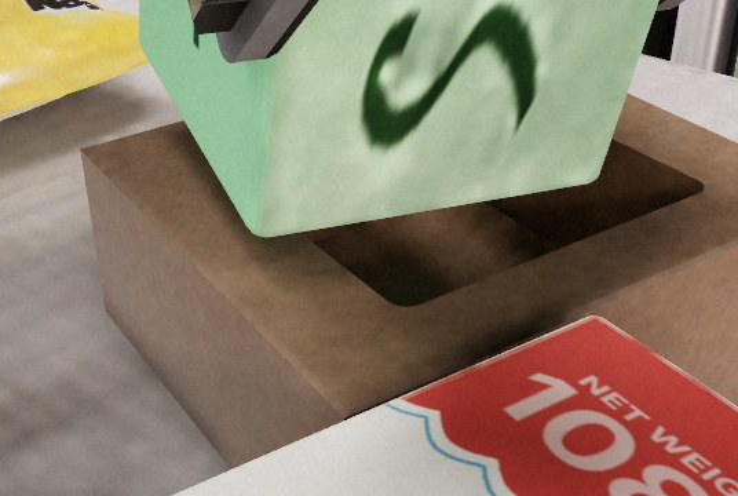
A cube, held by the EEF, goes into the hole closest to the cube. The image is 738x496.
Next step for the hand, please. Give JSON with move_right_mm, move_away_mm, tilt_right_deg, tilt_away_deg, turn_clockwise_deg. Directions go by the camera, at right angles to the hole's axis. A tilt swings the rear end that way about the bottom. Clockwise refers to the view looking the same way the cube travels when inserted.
{"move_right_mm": 17.1, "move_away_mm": -7.3, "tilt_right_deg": -8, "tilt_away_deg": 7, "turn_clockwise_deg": -9}
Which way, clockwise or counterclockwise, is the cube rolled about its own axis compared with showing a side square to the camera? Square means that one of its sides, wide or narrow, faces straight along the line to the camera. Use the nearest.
counterclockwise
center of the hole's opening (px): (441, 168)
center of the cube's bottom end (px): (356, 112)
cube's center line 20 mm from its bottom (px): (370, 22)
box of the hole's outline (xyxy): [196, 68, 712, 315]
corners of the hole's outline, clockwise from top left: (196, 150), (474, 68), (712, 188), (393, 315)
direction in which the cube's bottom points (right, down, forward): [-0.10, 0.77, 0.63]
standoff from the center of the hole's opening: 8.6 mm
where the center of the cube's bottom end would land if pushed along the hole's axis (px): (356, 150)
